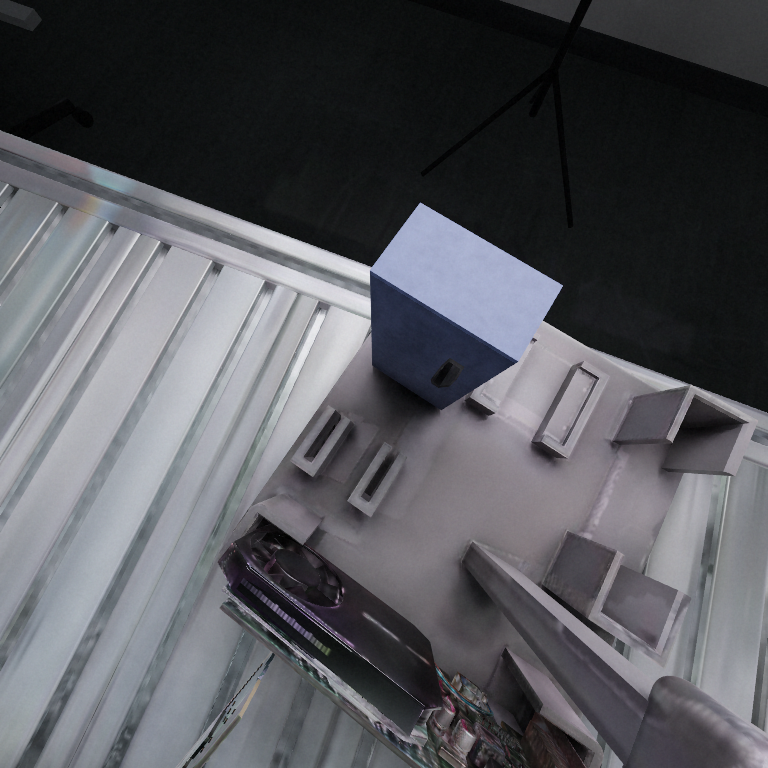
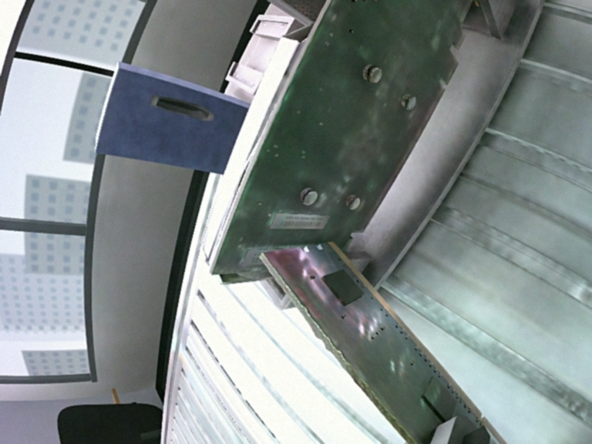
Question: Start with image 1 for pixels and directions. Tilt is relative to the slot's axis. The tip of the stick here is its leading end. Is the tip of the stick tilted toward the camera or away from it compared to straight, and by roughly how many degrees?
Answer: Toward the camera, 8.6°

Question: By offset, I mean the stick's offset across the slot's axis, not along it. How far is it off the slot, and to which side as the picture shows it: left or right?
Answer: 1.7 mm to the right

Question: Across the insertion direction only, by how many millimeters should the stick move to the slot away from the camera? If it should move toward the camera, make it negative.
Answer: +1.6 mm

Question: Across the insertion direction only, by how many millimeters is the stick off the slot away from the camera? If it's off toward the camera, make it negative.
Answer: -1.6 mm

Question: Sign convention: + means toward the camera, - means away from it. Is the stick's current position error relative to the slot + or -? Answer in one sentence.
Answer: The error is +.

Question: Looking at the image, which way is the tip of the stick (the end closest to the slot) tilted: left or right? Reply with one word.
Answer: right

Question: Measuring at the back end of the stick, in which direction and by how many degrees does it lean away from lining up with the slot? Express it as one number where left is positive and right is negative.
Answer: +7.1°
